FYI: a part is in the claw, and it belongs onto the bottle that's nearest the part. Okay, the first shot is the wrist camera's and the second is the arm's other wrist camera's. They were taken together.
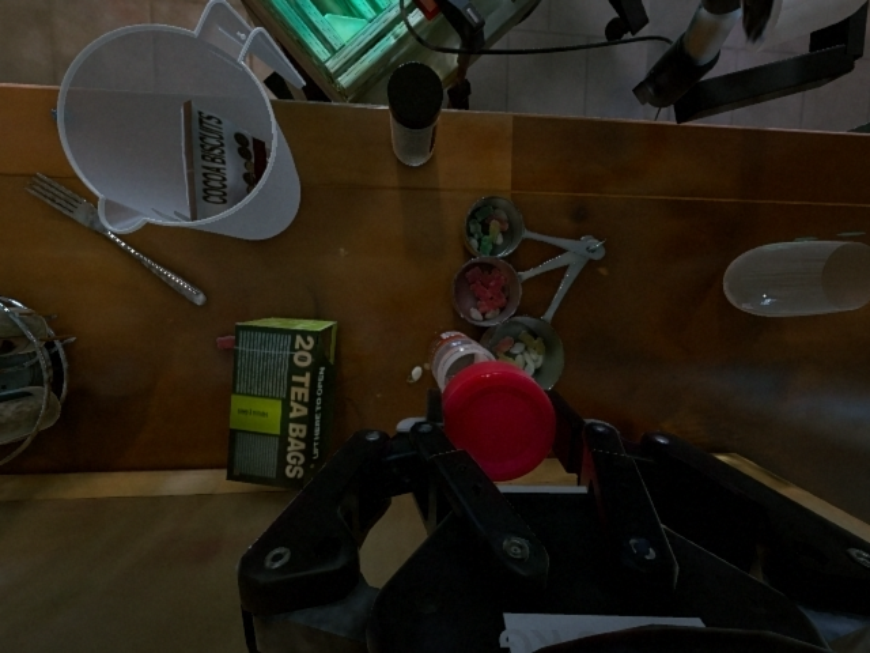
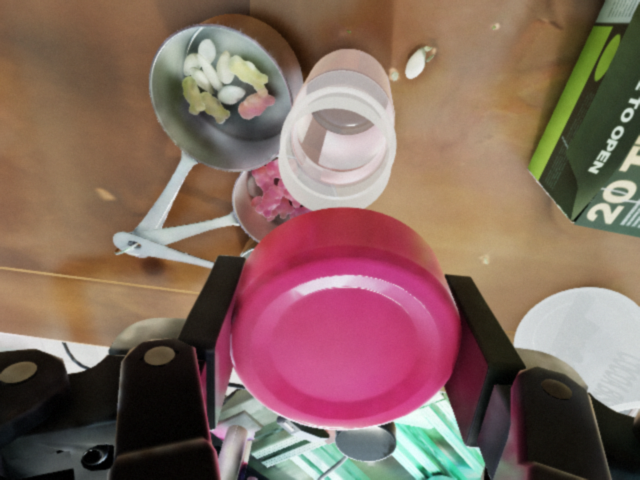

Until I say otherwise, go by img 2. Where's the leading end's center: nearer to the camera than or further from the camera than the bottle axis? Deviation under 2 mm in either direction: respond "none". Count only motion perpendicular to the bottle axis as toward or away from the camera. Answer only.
Further

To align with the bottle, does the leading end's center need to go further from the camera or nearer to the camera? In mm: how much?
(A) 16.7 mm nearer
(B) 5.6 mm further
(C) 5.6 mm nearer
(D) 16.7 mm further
C

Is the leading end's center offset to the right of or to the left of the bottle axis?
Right

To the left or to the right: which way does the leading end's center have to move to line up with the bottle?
Left

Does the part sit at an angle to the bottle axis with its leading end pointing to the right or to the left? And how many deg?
Left, 5°

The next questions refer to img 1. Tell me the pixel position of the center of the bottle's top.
(469, 376)

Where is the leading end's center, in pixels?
(491, 411)

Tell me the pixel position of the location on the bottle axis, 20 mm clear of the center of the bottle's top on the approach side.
(474, 383)

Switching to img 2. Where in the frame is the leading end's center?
(341, 300)

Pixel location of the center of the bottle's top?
(337, 149)

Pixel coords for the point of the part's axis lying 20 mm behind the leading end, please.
(344, 354)

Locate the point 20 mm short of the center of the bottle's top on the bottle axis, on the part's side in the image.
(334, 166)

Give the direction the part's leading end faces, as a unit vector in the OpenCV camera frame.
[0.01, -0.47, 0.88]

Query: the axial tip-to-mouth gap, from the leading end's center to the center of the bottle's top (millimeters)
95.9 mm

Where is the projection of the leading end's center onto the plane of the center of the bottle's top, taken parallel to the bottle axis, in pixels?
(353, 164)

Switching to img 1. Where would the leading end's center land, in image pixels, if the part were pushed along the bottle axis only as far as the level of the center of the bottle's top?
(460, 370)
